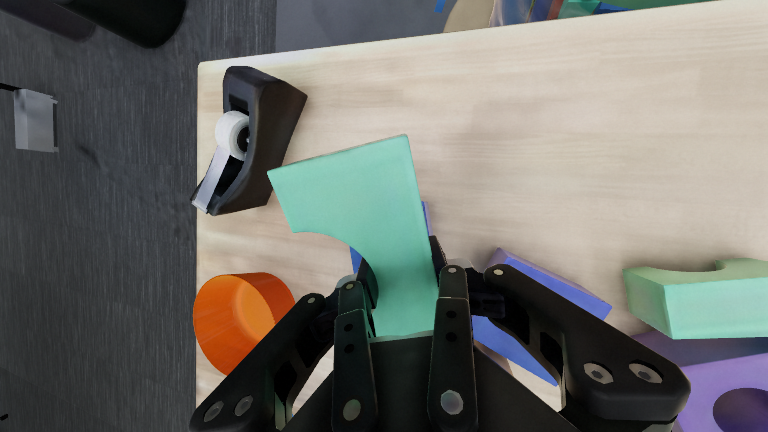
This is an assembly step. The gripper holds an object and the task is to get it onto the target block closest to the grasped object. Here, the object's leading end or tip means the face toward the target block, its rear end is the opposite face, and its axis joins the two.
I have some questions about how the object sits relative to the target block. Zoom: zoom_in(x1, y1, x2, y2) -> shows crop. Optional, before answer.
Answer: zoom_in(150, 70, 490, 410)
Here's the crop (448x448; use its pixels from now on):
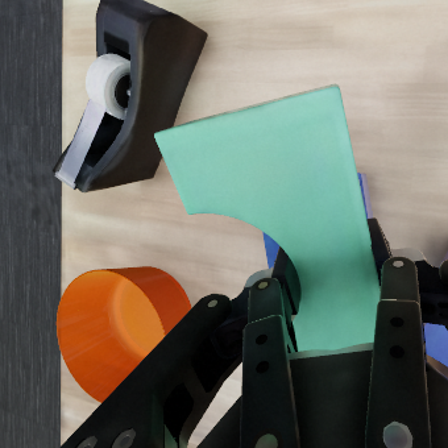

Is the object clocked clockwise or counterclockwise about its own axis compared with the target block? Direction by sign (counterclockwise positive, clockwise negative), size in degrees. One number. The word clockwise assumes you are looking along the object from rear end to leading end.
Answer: 1

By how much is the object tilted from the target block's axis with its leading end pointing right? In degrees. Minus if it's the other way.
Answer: -11

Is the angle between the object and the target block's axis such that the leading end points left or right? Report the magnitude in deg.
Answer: 11 degrees left

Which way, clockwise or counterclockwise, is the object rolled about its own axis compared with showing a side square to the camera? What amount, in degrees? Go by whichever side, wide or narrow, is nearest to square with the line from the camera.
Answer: 24 degrees counterclockwise

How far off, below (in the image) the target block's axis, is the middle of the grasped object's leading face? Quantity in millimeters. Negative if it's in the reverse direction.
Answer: -7

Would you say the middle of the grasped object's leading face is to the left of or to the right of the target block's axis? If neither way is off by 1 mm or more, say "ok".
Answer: right

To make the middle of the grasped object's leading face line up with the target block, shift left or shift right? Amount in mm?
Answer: 2 mm left

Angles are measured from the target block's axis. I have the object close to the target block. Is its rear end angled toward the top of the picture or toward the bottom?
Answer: Bottom

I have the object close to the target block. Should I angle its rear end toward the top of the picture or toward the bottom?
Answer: Top

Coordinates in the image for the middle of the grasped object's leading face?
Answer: [301, 235]

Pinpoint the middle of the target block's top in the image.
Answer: [313, 235]

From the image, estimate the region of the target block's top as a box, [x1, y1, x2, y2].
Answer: [254, 171, 379, 292]

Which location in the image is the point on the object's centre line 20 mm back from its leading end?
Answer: [298, 255]

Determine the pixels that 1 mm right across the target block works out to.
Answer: 1.4

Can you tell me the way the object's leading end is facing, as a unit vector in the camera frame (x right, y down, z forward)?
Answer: [0.07, -0.36, 0.93]

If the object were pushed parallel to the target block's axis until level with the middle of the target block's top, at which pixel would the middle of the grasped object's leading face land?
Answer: [316, 225]

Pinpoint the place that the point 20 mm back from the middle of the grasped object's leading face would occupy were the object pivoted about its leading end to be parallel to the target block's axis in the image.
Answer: [289, 243]

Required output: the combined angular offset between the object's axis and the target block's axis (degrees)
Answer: 21
